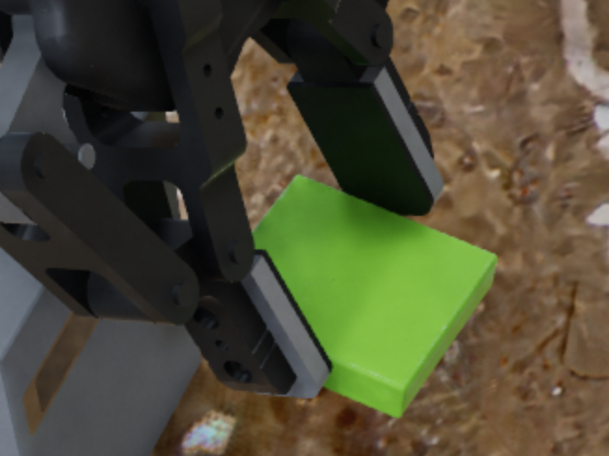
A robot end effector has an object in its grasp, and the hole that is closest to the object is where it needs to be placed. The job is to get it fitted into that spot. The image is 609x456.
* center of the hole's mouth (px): x=89, y=308
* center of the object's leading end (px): x=245, y=250
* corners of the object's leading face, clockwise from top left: x=297, y=170, x=292, y=203, x=191, y=333, x=195, y=301
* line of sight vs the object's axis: 74.7 deg
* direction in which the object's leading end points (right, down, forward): [-0.87, -0.39, 0.32]
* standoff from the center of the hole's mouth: 24.9 mm
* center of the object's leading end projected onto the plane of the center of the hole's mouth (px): x=140, y=221

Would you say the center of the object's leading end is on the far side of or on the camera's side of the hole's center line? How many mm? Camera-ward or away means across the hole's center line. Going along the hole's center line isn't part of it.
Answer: far side, 15.4 mm

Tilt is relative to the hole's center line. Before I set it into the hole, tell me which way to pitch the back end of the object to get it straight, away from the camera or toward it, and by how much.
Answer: Toward the camera by 2.6°

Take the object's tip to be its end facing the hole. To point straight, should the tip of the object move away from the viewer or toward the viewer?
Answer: away

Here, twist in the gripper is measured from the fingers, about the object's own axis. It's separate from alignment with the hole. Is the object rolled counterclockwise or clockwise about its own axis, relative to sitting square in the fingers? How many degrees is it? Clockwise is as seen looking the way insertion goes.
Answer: clockwise, 10.9 deg

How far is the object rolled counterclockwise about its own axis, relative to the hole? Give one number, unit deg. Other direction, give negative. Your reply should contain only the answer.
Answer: -10.5
